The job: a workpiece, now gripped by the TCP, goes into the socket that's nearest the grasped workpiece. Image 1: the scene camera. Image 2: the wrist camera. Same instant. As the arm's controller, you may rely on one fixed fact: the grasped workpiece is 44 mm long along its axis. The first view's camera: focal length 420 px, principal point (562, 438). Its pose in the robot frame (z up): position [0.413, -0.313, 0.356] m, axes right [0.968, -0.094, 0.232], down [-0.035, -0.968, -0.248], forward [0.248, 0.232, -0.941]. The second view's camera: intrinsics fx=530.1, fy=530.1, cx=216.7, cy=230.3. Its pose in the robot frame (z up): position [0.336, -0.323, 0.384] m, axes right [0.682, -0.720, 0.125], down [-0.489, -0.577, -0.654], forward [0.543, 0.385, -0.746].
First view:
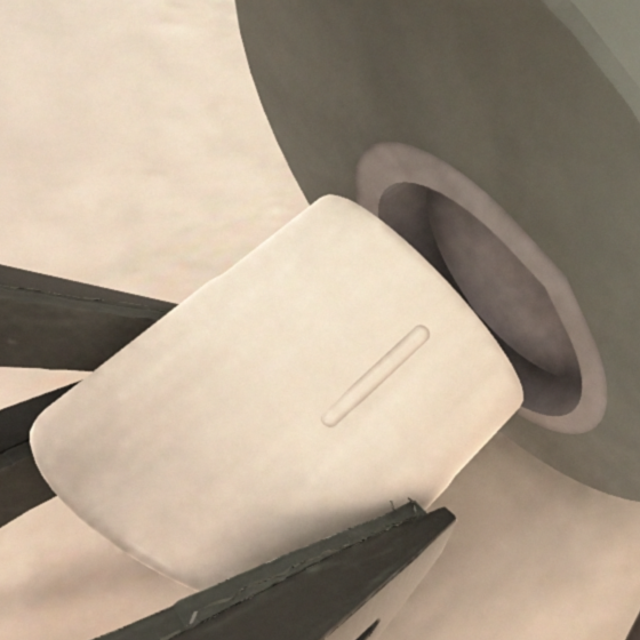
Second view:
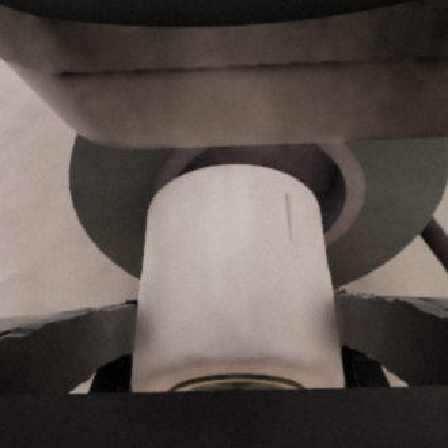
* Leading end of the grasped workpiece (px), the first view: (432, 314)
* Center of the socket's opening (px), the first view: (478, 320)
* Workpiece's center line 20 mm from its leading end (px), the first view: (340, 400)
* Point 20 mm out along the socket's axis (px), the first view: (385, 401)
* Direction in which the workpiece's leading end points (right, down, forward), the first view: [0.65, -0.73, 0.21]
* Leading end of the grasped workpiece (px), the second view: (233, 217)
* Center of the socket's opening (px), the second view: (257, 204)
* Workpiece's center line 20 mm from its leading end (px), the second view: (235, 291)
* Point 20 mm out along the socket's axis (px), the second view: (263, 268)
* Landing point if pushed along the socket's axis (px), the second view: (232, 205)
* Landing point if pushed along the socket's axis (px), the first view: (451, 299)
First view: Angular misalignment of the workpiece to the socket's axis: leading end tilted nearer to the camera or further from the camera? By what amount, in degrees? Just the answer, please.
Nearer, 7°
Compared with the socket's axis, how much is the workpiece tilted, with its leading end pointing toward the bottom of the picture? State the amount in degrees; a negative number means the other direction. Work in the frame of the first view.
-3
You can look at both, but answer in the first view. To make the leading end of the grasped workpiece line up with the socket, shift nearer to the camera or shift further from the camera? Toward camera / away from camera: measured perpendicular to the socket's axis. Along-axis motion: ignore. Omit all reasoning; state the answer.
Nearer
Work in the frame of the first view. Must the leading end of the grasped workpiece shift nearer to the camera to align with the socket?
Yes
